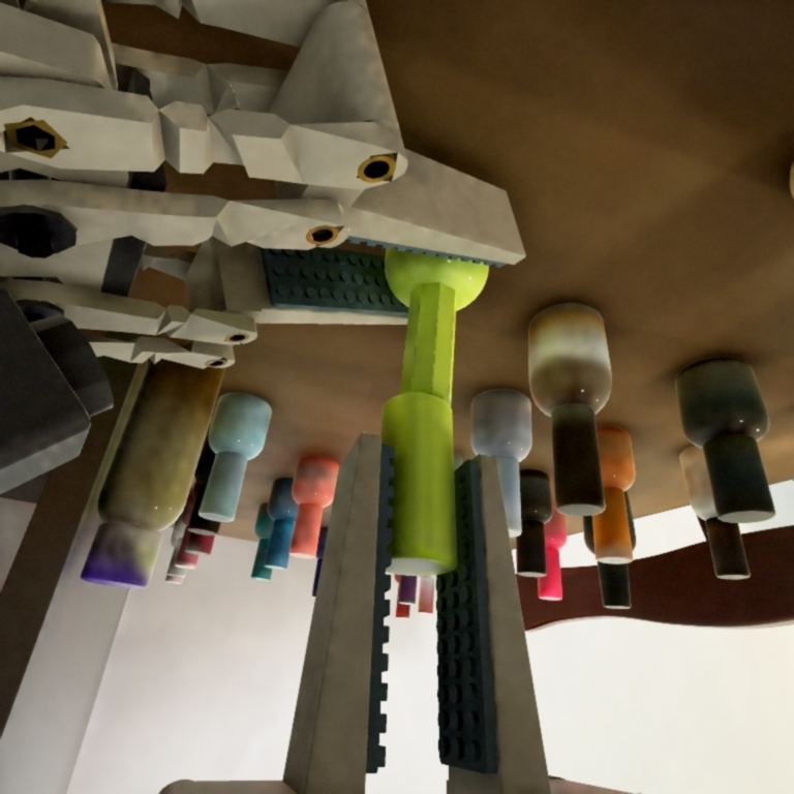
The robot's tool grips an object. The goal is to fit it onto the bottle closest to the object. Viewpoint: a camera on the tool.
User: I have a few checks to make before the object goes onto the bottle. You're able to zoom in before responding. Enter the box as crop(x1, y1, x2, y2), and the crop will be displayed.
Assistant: crop(260, 340, 550, 630)
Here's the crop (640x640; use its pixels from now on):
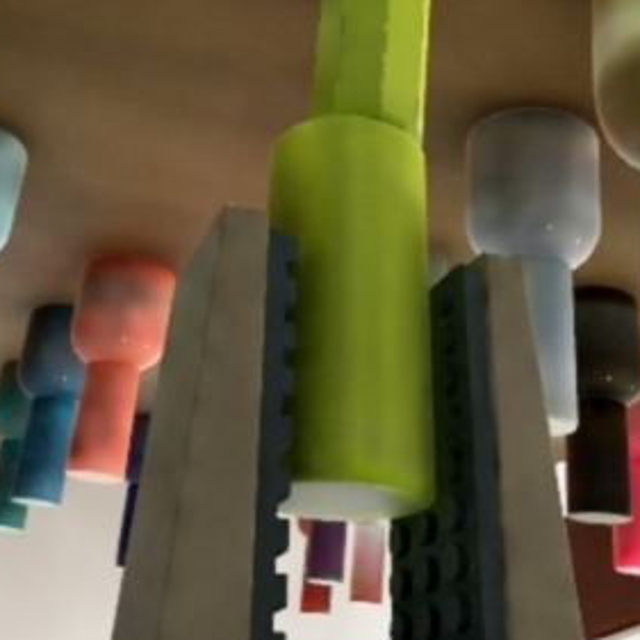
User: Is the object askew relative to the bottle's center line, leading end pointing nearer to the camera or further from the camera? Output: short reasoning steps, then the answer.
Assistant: Leading end at x=346, y=153
30 mm back along its center line: x=342, y=429
If it were straight, that would be at x=324, y=433
The difference has a component of 4.4 px nearer to the camera
At about 2.44 px/mm, that's 4.4 / 2.44 = 1.8 mm
Its rear end leans asin(1.8 / 30) = 3° that way, so its leading end points further from the camera
Answer: Further
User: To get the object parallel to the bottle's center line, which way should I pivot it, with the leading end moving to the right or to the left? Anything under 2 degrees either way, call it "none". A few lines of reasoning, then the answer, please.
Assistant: Leading end at x=346, y=153
30 mm back along its center line: x=342, y=429
If it were straight, that would be at x=324, y=433
The difference has a component of 17.7 px to the right
At about 10.55 px/mm, that's 17.7 / 10.55 = 1.7 mm
Its rear end leans asin(1.7 / 30) = 3° that way, so its leading end points to the left
Answer: Right
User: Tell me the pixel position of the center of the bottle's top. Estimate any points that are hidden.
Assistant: x=365, y=136
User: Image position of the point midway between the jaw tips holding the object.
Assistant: x=341, y=302
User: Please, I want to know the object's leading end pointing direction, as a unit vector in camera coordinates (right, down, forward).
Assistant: [0.04, -0.85, 0.52]
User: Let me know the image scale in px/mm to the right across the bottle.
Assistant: 9.0
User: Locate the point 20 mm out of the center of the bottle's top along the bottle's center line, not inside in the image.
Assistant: x=352, y=309
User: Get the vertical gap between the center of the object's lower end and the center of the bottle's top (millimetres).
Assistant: 3.1 mm
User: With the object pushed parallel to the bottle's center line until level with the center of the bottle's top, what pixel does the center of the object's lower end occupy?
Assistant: x=348, y=128
